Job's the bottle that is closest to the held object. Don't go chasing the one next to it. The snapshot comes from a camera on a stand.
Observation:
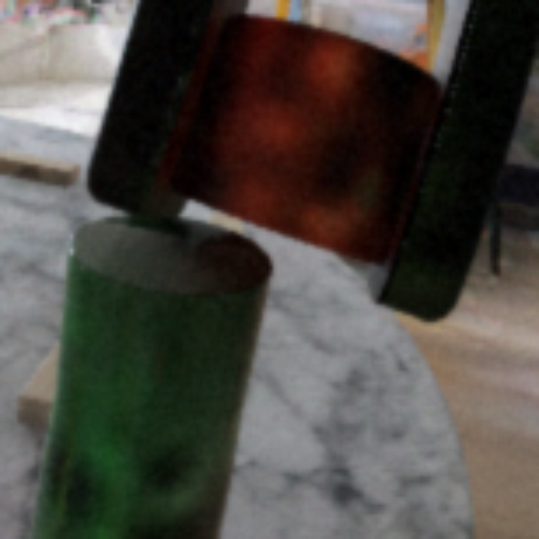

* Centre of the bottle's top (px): [171, 249]
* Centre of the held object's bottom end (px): [282, 225]
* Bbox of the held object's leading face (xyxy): [168, 186, 394, 267]
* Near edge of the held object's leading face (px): [295, 240]
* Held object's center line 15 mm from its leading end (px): [327, 84]
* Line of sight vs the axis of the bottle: 68 deg
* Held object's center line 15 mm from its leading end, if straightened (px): [304, 79]
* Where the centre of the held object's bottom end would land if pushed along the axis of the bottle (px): [275, 260]
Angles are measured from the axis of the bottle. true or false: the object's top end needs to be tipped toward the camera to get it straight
true
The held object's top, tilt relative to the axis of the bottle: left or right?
Right
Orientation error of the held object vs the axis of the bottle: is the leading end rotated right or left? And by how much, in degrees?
Left, 10 deg
